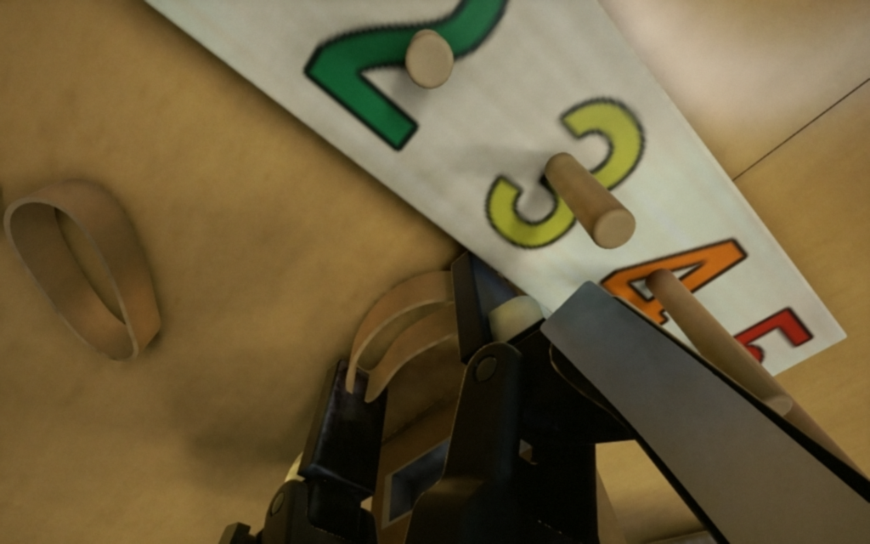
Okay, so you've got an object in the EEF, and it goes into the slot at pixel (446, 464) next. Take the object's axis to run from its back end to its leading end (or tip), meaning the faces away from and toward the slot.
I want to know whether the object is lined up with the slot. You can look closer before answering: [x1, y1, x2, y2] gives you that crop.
[310, 104, 750, 544]
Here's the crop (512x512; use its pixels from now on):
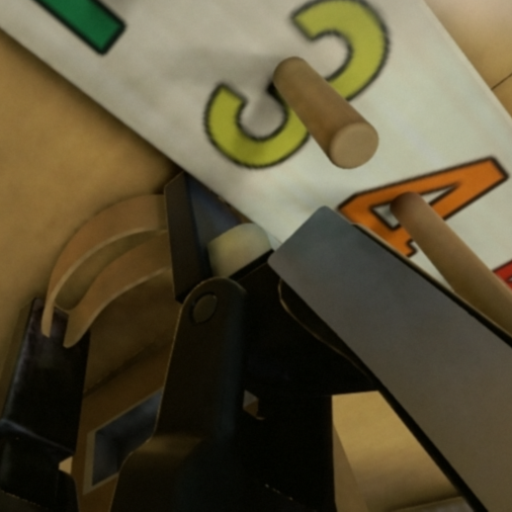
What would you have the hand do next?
Shift the object 27.2 mm toward the bottom of the picture and 6.7 mm further from the camera. Then push it straight in.
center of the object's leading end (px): (131, 284)
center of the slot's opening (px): (159, 419)
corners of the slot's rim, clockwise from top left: (95, 431), (230, 347), (243, 402), (91, 486)
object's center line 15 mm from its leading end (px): (89, 255)
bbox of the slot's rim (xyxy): [91, 347, 243, 486]
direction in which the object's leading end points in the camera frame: [0.71, 0.57, 0.41]
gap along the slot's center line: 34.4 mm
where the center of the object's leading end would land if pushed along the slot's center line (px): (214, 341)
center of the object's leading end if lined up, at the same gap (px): (67, 370)
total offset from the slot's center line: 28.0 mm
